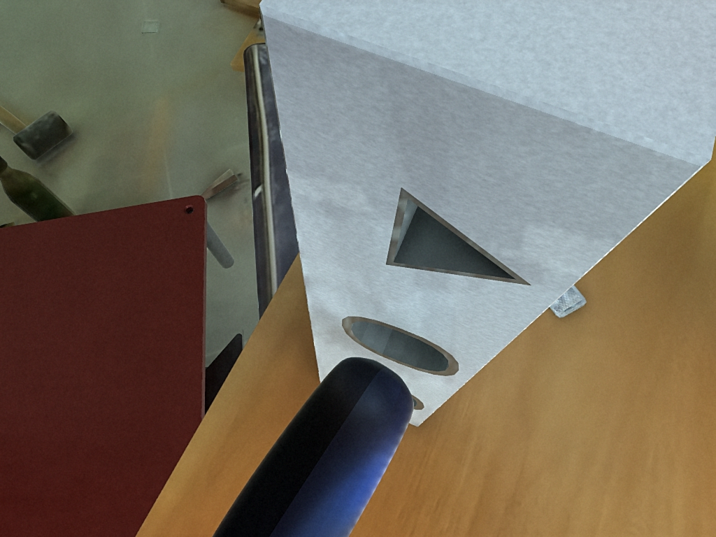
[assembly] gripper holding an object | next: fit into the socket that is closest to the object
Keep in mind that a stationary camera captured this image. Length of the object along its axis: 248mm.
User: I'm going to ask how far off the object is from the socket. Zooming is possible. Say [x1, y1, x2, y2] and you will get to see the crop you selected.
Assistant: [170, 137, 570, 537]
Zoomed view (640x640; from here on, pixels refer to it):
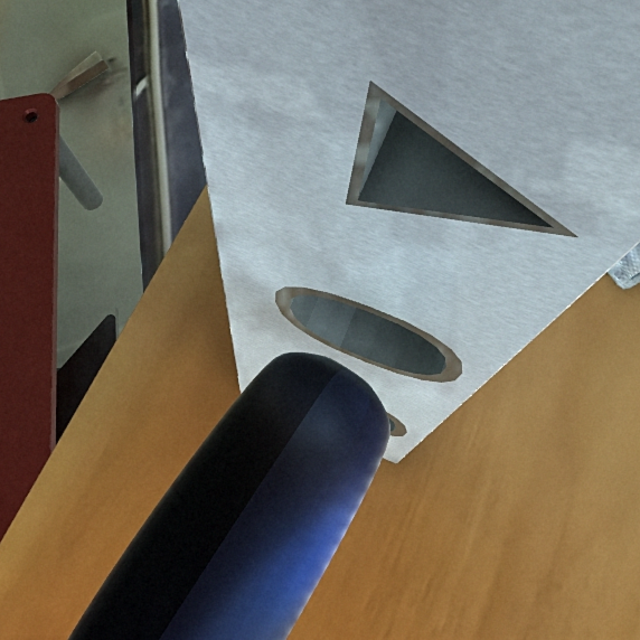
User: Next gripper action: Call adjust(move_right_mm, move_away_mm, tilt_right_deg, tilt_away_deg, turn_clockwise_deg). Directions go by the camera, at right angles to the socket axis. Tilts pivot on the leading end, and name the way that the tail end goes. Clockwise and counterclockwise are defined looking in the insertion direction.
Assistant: adjust(1.0, 4.9, 10, -2, 0)
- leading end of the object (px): (346, 373)
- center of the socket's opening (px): (366, 336)
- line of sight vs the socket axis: 74°
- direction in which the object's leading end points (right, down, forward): [0.54, -0.78, 0.31]
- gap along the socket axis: 0.98 cm
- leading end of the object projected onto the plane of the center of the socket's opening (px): (364, 328)
